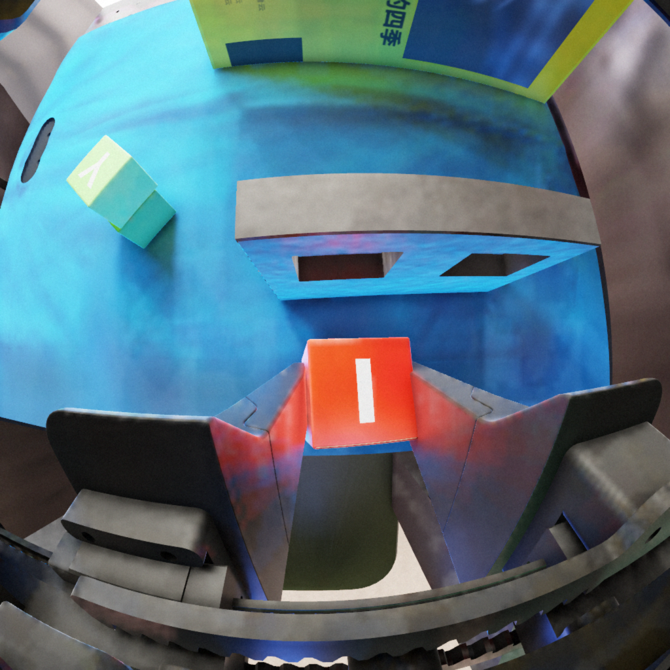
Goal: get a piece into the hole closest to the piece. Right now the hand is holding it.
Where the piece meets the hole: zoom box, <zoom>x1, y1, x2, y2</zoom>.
<zoom>190, 140, 500, 450</zoom>
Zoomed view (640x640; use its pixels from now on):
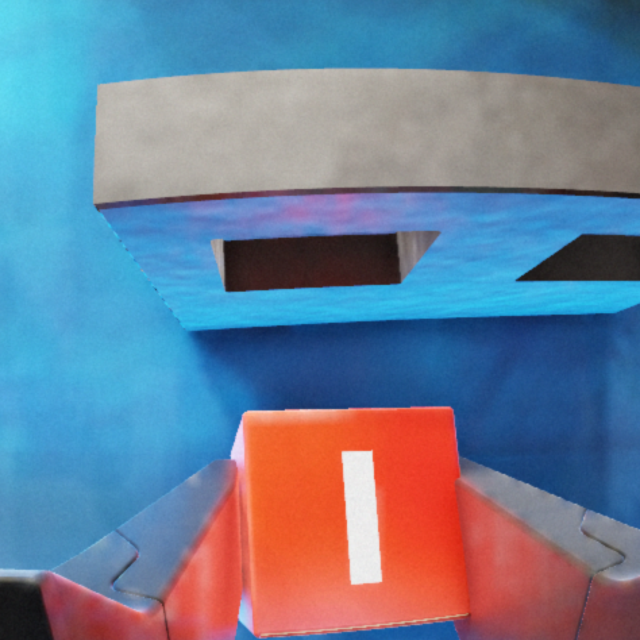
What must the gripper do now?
Swing the piece's back end 11 deg to the far side, pivoting on its leading end. Twist it 7 deg counterclockwise, as seen from its back end. Shift the piece 5.6 mm to the far side. Then push it straight in.
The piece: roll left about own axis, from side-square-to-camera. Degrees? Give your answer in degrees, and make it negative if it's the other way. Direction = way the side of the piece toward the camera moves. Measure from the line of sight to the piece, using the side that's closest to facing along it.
-12
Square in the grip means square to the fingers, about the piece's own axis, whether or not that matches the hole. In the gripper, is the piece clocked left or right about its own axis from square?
right
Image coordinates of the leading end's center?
[330, 430]
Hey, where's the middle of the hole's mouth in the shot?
[319, 264]
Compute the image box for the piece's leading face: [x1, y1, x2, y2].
[230, 405, 454, 450]
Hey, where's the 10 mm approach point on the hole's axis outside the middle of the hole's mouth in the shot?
[323, 322]
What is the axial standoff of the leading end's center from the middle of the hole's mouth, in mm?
28.2
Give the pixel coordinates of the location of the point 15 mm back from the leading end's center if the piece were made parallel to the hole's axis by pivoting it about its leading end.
[336, 525]
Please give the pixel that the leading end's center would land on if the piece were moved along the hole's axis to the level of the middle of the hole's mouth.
[319, 255]
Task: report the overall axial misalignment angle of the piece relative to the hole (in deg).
11
